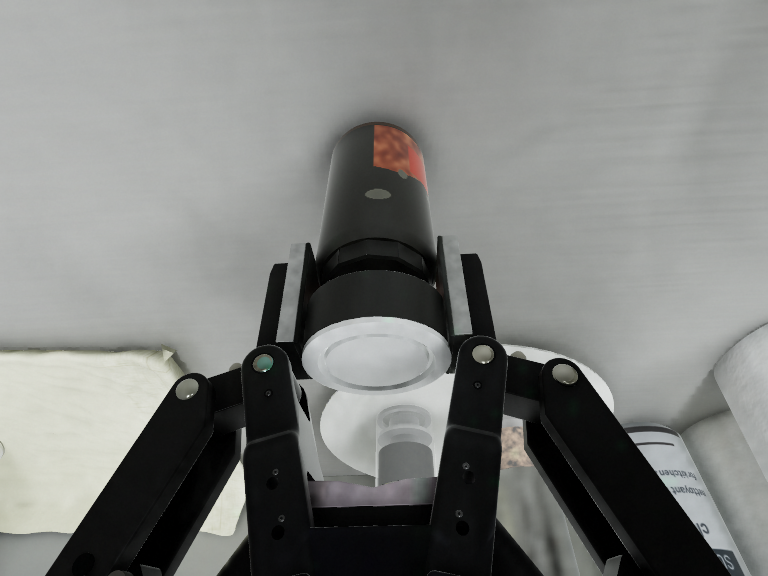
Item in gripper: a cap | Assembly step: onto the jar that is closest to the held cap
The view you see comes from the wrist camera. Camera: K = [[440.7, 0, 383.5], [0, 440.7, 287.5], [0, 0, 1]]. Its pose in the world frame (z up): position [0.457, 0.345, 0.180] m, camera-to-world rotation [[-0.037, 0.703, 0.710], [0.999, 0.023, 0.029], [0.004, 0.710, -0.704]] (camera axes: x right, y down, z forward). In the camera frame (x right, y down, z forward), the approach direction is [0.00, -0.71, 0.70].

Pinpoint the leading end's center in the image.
(376, 314)

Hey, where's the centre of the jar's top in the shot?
(376, 296)

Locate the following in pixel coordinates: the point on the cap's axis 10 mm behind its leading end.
(376, 343)

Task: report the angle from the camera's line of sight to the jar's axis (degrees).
46

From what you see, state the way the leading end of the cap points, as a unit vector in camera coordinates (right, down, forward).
[-0.02, -0.79, 0.62]

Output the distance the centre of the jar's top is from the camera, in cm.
13.9 cm

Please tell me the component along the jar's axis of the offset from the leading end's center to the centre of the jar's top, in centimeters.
0.89

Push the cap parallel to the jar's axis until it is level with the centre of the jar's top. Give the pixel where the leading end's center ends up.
(376, 292)

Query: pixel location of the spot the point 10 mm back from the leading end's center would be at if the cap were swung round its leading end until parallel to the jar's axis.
(376, 340)

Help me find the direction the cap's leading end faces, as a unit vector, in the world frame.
[-0.11, -0.02, -0.99]

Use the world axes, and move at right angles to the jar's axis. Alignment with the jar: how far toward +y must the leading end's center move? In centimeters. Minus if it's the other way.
-0.01

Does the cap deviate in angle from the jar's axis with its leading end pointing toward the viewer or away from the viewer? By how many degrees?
7 deg toward

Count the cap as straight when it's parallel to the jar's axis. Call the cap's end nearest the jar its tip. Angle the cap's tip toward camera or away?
away

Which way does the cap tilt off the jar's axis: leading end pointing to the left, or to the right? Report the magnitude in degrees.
1 deg left

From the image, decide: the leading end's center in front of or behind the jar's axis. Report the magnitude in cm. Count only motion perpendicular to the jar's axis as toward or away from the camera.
0.18 cm in front

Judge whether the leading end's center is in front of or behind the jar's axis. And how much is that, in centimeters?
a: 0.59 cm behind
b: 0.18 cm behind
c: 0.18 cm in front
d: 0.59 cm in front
c

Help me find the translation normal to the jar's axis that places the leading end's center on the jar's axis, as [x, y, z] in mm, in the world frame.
[1.8, -0.1, 0.0]

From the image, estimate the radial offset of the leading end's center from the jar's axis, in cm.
0.18
